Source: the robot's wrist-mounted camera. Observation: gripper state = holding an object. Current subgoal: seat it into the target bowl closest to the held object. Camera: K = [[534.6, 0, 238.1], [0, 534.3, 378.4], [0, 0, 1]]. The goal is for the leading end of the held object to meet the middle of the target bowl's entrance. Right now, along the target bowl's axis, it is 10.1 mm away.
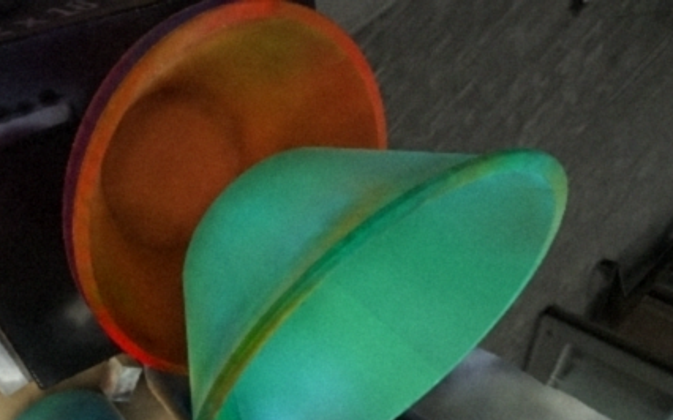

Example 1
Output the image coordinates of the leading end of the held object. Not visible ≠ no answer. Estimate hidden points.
[267, 239]

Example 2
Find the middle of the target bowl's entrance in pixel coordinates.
[253, 221]

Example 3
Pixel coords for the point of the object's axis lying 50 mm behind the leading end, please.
[367, 346]

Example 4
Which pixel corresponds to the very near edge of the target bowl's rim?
[112, 133]

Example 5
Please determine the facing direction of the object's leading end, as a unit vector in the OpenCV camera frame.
[-0.54, -0.71, 0.45]

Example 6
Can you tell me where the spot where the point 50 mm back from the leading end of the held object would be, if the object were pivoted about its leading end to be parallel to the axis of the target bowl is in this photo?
[379, 309]

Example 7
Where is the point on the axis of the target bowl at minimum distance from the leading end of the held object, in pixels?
[271, 232]

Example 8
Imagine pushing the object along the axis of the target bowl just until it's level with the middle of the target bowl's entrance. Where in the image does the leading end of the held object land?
[249, 228]

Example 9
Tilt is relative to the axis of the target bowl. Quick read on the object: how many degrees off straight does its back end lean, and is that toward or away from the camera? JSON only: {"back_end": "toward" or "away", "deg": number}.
{"back_end": "away", "deg": 9}

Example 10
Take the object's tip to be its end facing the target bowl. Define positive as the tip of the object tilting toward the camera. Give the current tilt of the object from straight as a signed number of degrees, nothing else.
9

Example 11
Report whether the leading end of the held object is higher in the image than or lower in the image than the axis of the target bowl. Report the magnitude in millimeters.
lower, 2.4 mm

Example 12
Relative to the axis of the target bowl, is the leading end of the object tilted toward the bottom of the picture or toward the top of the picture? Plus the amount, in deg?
up, 12°

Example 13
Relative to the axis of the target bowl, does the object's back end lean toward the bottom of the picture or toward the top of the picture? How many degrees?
down, 12°
